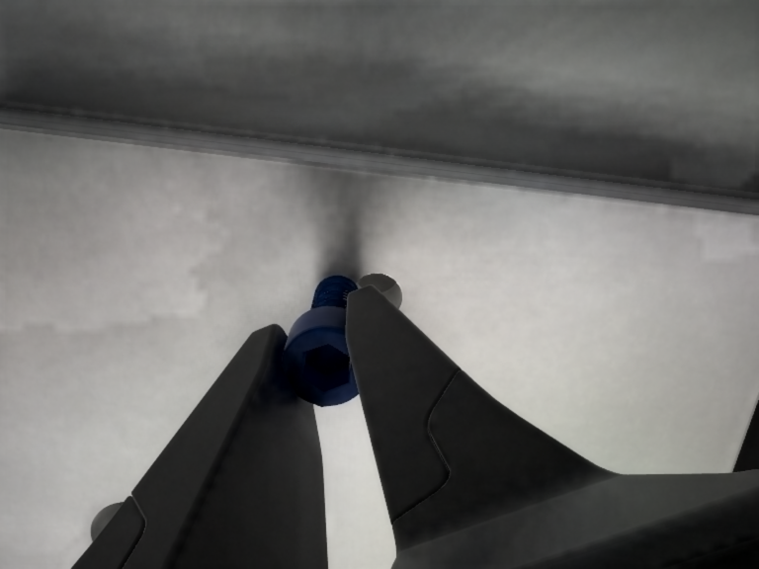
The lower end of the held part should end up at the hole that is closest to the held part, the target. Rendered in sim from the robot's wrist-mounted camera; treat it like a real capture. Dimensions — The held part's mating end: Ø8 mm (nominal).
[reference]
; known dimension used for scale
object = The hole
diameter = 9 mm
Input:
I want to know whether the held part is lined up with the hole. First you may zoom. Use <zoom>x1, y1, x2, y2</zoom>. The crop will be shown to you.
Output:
<zoom>250, 220, 470, 440</zoom>
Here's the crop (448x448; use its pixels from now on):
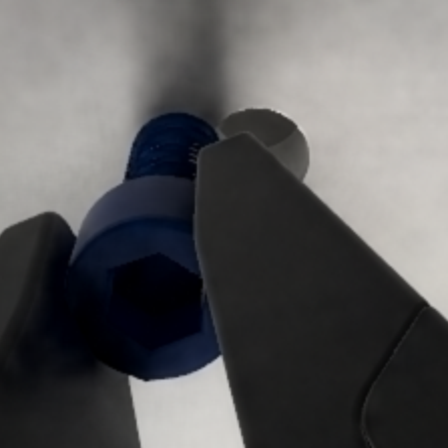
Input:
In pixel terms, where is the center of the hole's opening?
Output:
(257, 157)
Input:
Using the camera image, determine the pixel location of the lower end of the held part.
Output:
(177, 153)
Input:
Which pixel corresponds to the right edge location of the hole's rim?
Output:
(308, 161)
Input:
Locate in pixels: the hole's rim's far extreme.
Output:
(253, 205)
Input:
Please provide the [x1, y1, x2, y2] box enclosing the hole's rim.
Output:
[206, 109, 307, 205]
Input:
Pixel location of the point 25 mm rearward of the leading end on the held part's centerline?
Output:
(157, 280)
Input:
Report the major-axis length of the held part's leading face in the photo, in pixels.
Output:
93 px
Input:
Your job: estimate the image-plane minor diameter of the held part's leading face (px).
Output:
86 px
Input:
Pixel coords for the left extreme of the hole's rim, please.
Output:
(206, 153)
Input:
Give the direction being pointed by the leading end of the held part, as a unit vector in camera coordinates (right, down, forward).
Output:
[0.00, -0.34, 0.94]
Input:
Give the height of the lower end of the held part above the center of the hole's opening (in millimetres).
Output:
0.5 mm
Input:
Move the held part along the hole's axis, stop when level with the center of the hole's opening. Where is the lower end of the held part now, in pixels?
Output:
(177, 151)
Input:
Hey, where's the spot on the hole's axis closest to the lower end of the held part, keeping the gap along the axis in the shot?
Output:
(257, 159)
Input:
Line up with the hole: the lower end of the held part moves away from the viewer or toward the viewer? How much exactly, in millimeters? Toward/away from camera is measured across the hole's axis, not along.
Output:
0.0 mm
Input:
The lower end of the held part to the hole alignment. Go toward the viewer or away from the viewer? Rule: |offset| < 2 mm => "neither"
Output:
neither
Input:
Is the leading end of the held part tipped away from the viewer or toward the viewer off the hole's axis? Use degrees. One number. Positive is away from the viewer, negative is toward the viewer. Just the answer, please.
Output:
0
